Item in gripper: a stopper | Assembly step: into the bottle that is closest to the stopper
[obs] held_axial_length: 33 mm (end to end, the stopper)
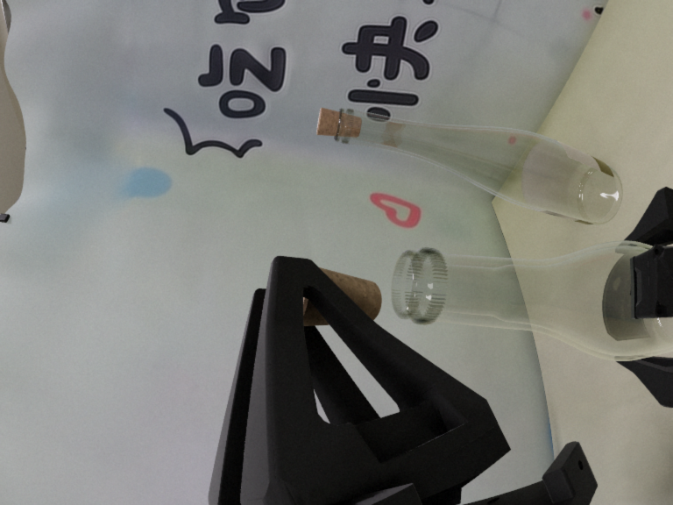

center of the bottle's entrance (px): (401, 284)
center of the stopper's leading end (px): (370, 302)
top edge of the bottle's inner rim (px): (403, 256)
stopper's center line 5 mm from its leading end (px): (359, 301)
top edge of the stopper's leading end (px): (372, 281)
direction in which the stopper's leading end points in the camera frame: [0.86, 0.16, 0.48]
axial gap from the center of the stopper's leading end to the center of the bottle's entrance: 12 mm
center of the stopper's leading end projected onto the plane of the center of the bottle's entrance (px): (397, 304)
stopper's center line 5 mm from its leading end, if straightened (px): (357, 301)
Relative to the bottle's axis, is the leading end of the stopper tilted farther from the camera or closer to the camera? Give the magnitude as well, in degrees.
farther, 21°
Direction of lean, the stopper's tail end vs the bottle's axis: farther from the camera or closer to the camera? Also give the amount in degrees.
closer, 21°
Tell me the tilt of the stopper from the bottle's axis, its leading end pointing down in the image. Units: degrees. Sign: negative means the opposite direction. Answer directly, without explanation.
1
